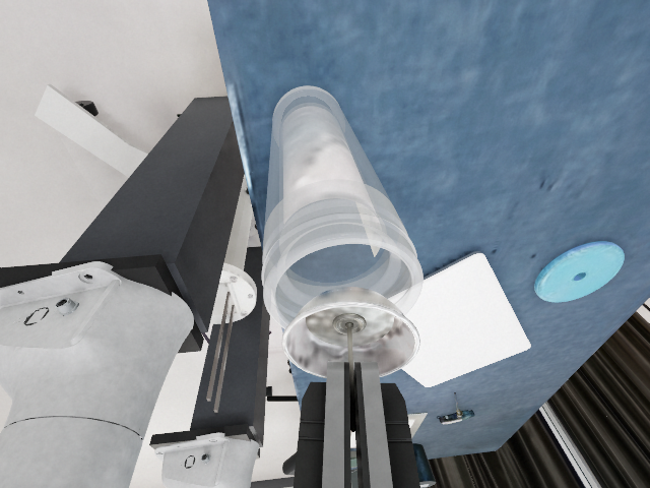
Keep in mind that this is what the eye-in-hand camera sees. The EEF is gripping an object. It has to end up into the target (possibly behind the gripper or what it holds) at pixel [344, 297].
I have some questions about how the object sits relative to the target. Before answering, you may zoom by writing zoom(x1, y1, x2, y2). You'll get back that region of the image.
zoom(220, 150, 550, 480)
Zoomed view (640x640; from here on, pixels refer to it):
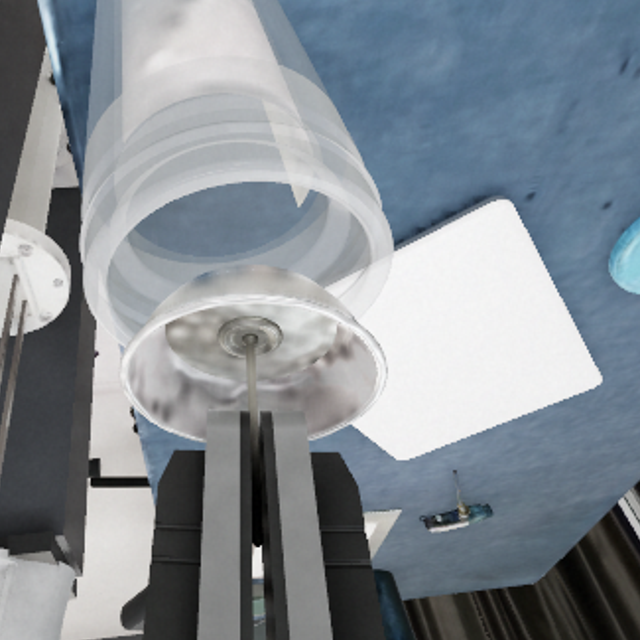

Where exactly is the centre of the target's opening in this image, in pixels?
[240, 285]

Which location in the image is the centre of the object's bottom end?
[249, 316]

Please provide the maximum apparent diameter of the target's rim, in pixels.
270 px

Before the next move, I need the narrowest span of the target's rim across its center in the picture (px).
176 px

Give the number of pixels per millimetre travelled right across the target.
5.0

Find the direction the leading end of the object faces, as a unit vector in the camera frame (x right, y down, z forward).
[0.03, -0.64, 0.77]

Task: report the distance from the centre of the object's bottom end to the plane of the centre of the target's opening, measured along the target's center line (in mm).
4.8 mm

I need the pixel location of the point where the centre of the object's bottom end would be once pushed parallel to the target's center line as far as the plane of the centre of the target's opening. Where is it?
[245, 296]

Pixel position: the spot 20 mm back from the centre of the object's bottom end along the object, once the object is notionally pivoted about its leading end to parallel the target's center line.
[266, 411]

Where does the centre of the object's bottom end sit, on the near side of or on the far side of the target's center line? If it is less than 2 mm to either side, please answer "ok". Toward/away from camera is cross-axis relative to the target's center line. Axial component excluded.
far side

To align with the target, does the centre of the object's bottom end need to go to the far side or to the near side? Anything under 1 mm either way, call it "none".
near side

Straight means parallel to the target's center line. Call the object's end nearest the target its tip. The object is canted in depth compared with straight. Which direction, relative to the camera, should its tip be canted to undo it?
Toward the camera

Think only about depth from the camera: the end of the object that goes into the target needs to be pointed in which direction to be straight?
Toward the camera

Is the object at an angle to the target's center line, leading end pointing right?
yes

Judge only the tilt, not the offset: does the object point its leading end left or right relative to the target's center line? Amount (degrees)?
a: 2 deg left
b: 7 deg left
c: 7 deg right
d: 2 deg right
c
